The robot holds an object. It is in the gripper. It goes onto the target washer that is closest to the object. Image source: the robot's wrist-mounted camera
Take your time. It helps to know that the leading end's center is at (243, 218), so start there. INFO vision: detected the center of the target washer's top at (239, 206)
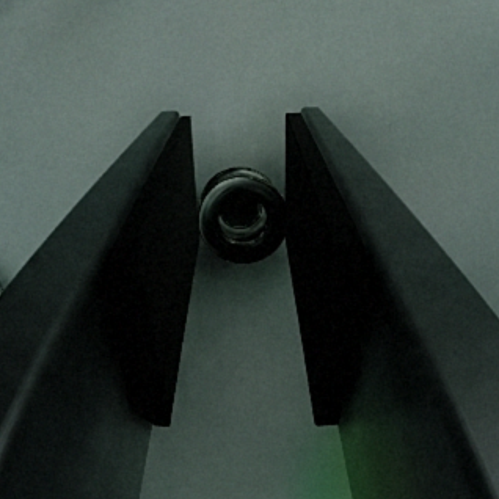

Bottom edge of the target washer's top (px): (239, 246)
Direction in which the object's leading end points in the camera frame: [-0.02, -0.09, 1.00]
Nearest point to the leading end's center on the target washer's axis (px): (239, 208)
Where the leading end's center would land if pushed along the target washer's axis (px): (243, 215)
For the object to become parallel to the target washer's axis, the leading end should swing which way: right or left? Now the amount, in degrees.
Hard to tell from this view: somewhere between 6.0° left and 39.0° right. I'd look again from closer, or from another side.
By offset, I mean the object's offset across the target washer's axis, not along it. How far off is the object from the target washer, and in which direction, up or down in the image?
2 mm down
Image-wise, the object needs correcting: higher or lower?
Higher
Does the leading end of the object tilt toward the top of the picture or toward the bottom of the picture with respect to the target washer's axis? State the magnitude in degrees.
Unclear from this view: somewhere between 20.0° up and 25.0° down. A closer look or another angle would help.
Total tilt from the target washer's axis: 8.8°
